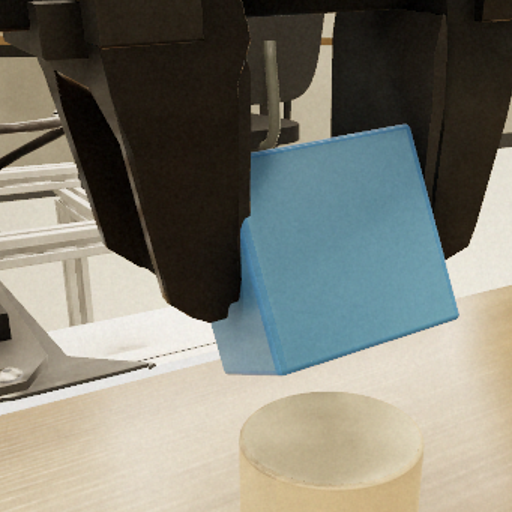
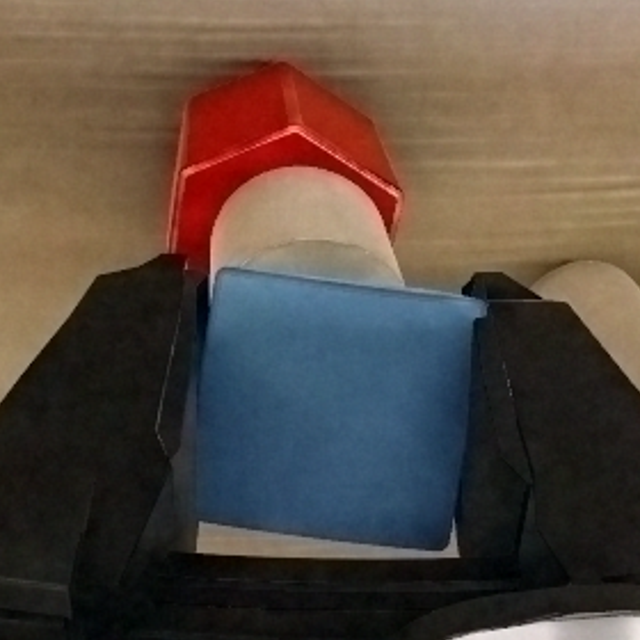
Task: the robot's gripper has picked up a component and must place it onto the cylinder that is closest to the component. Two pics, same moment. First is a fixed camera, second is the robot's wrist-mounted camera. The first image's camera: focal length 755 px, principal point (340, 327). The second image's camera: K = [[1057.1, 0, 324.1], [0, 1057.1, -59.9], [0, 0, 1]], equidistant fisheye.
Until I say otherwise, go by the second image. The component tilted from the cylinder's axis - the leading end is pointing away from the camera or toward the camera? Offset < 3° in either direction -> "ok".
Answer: away

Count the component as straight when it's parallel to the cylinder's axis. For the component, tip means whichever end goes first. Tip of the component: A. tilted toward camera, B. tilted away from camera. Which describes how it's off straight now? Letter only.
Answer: B

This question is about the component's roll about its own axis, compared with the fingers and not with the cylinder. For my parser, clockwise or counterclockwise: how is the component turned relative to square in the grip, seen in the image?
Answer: clockwise

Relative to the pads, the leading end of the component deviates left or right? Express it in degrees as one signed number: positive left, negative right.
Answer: 0

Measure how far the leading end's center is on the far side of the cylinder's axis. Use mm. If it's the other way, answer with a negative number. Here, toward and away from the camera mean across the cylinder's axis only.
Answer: -0.4
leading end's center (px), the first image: (335, 348)
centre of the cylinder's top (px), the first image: (331, 433)
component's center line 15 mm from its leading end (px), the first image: (308, 252)
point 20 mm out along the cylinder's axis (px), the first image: (335, 315)
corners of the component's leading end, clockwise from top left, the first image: (221, 376), (374, 328), (463, 318), (280, 377)
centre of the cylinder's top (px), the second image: (311, 330)
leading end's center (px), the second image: (323, 381)
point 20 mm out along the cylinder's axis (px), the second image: (322, 408)
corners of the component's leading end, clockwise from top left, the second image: (228, 261), (447, 292), (417, 495), (197, 466)
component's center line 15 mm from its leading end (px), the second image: (326, 396)
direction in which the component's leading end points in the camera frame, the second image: [-0.03, 0.29, 0.96]
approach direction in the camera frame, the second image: [-0.08, -0.15, 0.99]
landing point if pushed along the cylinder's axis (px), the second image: (315, 328)
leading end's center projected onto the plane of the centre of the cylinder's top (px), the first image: (332, 431)

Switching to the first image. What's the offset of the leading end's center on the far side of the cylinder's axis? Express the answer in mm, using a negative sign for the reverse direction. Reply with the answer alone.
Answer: 0.7

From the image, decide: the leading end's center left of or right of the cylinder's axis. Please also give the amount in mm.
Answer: 0.2 mm right

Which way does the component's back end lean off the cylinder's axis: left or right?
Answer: left

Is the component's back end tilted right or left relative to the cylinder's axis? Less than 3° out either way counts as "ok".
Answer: left
